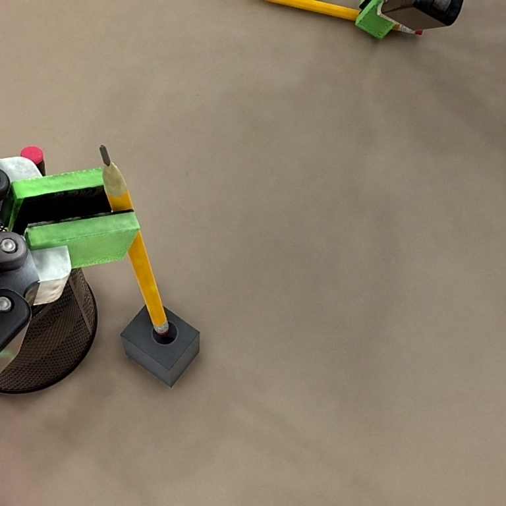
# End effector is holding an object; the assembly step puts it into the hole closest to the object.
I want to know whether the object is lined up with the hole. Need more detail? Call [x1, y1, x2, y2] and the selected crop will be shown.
[100, 280, 200, 380]
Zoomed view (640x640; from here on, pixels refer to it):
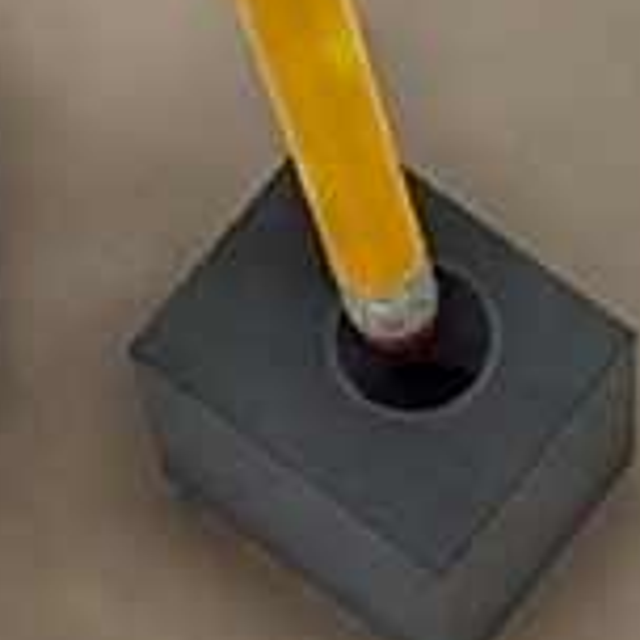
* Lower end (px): (396, 311)
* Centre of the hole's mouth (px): (413, 337)
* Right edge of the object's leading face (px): (437, 305)
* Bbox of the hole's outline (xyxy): [334, 263, 492, 412]
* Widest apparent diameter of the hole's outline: 158 px
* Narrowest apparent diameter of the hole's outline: 148 px
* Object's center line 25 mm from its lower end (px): (365, 216)
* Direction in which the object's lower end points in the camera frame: [-0.02, 0.39, 0.92]
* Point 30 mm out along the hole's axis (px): (399, 212)
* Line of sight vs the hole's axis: 18°
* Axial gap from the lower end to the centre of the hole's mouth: 1.5 mm
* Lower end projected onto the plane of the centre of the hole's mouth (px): (397, 317)
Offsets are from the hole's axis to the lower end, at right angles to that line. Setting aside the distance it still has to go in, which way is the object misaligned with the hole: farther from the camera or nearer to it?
Farther
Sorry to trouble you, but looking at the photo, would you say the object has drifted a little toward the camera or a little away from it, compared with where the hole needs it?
away
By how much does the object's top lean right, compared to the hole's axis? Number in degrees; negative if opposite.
-3
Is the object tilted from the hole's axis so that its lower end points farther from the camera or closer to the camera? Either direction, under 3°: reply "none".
none
